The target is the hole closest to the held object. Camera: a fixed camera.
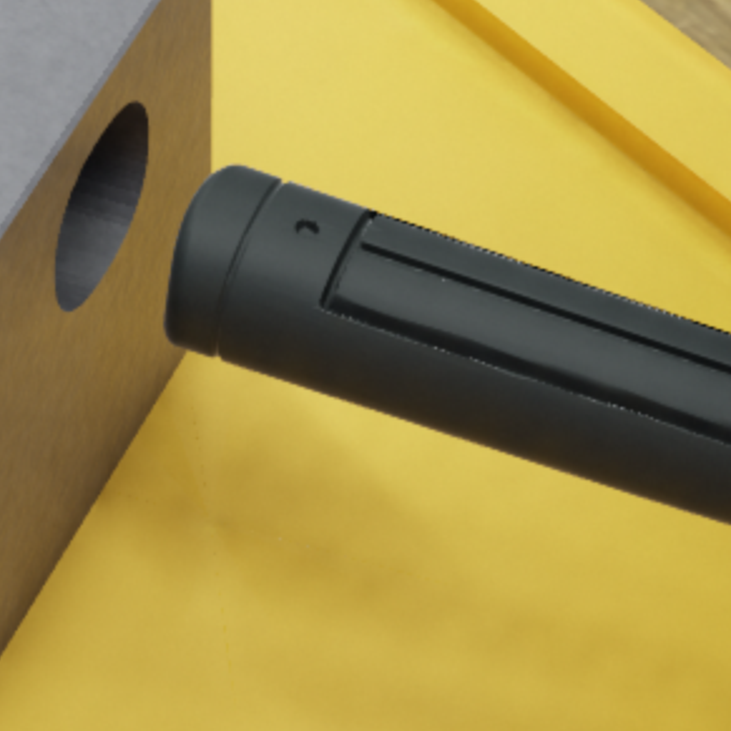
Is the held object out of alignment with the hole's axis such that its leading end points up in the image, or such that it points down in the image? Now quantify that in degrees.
3 degrees up

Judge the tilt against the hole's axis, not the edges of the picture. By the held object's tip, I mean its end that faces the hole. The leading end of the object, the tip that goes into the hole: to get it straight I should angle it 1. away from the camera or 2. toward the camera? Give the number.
1

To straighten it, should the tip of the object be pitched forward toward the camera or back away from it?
The tip should be pitched back away from the camera.
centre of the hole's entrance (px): (102, 206)
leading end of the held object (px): (185, 246)
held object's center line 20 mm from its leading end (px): (393, 317)
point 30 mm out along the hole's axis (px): (411, 293)
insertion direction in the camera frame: [-0.92, -0.25, 0.30]
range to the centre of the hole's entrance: 44.9 cm
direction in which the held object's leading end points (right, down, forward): [-0.93, -0.31, 0.21]
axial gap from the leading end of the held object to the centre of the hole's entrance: 8.7 mm
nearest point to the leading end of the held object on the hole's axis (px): (191, 231)
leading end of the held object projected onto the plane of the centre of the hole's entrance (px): (96, 221)
